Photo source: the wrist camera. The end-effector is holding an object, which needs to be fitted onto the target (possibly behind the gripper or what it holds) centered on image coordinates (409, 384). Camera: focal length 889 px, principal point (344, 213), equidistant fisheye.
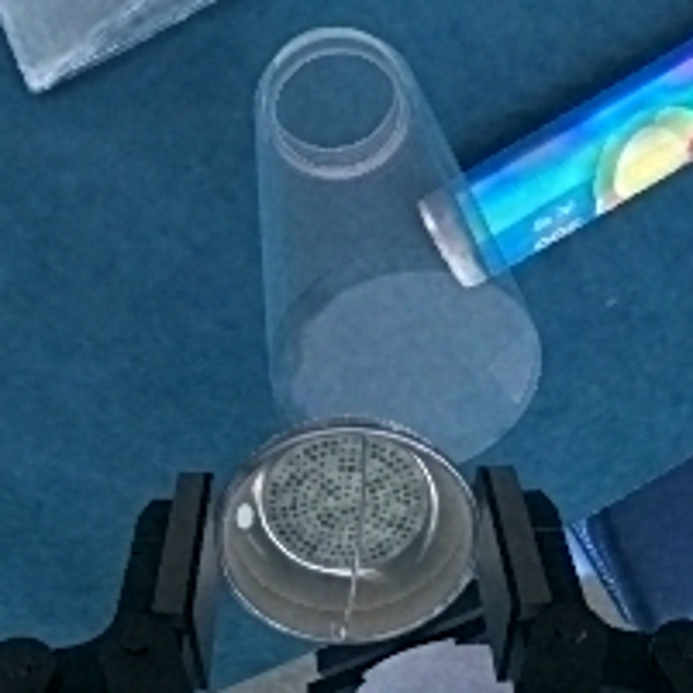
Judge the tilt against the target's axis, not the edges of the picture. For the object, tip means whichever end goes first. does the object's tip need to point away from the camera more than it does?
no
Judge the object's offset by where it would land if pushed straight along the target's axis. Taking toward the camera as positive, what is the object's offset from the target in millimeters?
6.4 mm
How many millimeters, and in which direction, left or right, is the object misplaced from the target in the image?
19.1 mm, left
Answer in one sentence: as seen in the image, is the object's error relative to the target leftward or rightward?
Its error is leftward.
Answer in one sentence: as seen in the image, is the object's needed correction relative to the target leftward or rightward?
Its needed correction is rightward.
